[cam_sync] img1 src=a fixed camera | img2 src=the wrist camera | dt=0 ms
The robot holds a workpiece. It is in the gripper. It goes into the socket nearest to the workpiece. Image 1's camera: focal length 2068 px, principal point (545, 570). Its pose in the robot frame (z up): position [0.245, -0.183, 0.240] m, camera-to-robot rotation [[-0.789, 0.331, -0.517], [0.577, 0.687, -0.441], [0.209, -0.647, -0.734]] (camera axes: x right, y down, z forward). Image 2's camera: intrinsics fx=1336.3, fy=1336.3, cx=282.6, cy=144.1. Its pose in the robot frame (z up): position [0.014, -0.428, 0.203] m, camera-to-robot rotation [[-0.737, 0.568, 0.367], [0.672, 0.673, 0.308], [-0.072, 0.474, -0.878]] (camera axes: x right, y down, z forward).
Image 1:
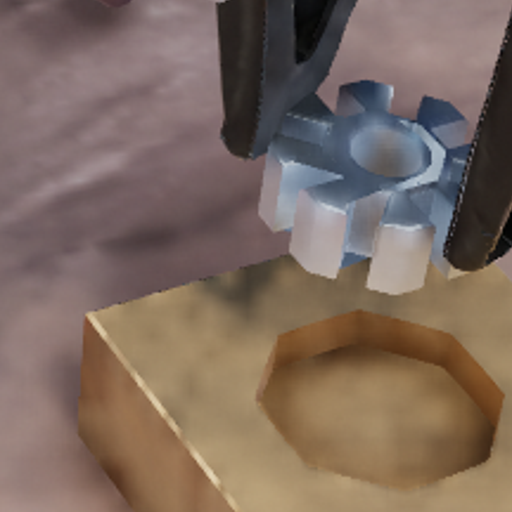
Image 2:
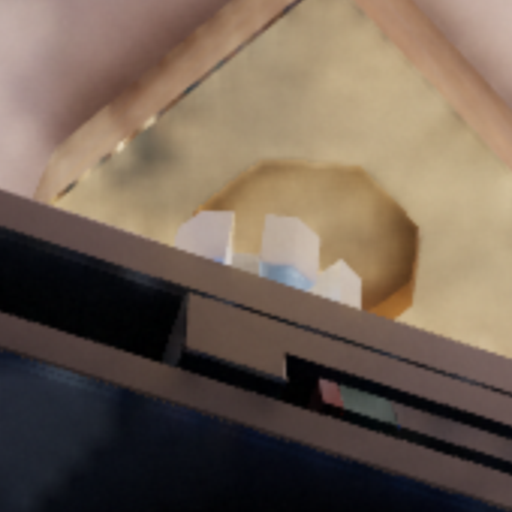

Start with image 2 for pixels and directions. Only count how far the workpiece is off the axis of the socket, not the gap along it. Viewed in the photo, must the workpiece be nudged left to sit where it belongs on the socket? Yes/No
No

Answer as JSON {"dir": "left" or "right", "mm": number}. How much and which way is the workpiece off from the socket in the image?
{"dir": "left", "mm": 7.4}

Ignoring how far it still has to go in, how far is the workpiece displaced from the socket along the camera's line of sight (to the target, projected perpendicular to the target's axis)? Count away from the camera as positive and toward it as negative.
-7.9 mm

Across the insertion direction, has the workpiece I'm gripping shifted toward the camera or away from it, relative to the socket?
It has shifted toward the camera.

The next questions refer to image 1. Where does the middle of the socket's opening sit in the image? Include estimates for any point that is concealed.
(381, 397)

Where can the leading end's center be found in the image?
(373, 218)

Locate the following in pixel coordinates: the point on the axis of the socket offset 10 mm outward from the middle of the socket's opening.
(392, 347)

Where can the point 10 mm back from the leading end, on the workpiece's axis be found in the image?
(385, 162)

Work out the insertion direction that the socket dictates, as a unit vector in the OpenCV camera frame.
[-0.21, 0.65, 0.73]

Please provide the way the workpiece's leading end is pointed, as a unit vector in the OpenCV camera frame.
[-0.22, 0.64, 0.73]

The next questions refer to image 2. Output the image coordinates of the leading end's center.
(246, 306)

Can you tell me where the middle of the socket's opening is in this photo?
(304, 259)

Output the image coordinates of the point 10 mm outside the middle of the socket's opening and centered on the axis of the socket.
(300, 296)

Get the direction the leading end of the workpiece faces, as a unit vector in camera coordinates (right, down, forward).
[0.07, -0.48, 0.88]

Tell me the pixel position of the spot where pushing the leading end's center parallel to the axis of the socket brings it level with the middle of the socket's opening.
(262, 210)

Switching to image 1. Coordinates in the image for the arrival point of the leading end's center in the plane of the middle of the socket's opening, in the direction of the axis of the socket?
(348, 348)
